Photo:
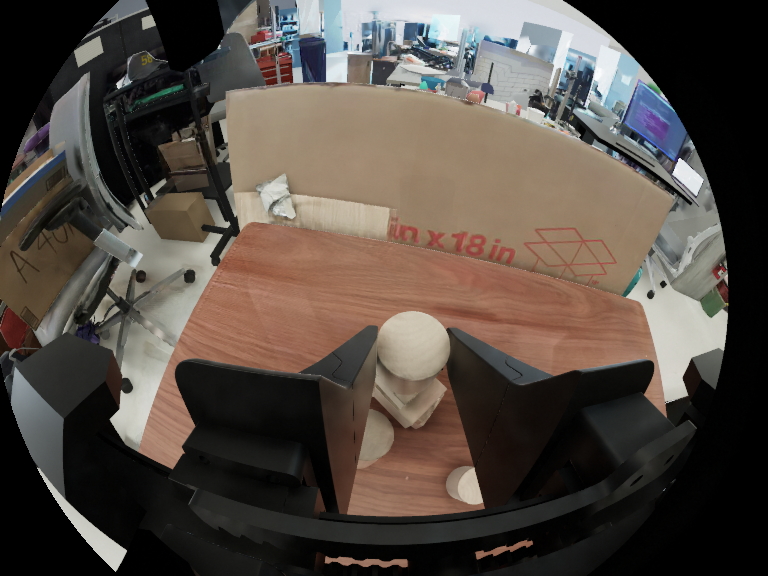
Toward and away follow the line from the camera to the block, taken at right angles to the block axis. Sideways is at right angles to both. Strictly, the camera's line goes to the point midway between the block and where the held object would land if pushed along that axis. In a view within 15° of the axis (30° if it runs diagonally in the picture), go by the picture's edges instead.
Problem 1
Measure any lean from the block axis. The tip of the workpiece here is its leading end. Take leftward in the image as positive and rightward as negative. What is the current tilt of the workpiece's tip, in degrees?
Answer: -2°
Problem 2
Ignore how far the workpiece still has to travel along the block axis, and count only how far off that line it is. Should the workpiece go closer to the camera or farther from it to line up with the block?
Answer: Farther
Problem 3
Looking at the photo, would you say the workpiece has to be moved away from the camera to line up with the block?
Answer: Yes
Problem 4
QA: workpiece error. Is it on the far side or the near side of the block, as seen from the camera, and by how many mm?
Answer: Near side, 2.6 mm
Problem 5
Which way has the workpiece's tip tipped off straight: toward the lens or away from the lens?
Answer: Away from the lens, by 2°.
